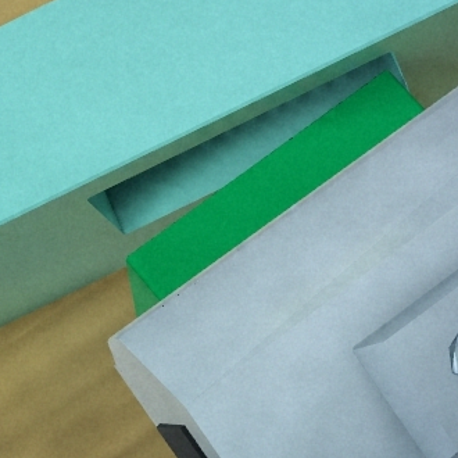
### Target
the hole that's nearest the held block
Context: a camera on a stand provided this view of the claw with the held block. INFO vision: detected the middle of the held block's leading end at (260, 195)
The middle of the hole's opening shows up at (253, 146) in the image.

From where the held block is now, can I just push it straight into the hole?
No. Swing the held block's back end 15° left and 5° away from the camera, pivoting on its leading end. Roll it 13° counterclockwise, as seen from its back end. Shift the held block 2.8 mm right and 3.7 mm away from the camera. Then push it straight in.

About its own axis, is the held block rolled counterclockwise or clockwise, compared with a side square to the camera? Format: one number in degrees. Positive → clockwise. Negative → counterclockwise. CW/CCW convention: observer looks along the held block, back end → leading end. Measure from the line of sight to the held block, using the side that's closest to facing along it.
+15

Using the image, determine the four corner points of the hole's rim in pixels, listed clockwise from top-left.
(85, 199), (392, 50), (411, 96), (124, 235)

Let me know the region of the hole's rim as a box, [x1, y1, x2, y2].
[85, 50, 411, 235]

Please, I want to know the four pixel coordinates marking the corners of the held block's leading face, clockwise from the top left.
(124, 257), (388, 67), (385, 139), (136, 320)

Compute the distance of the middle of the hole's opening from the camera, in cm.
47.2 cm

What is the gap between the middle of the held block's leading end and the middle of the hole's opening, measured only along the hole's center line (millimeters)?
10.9

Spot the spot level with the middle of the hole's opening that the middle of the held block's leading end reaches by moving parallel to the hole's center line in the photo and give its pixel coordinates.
(238, 147)

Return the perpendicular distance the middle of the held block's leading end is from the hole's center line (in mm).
4.6
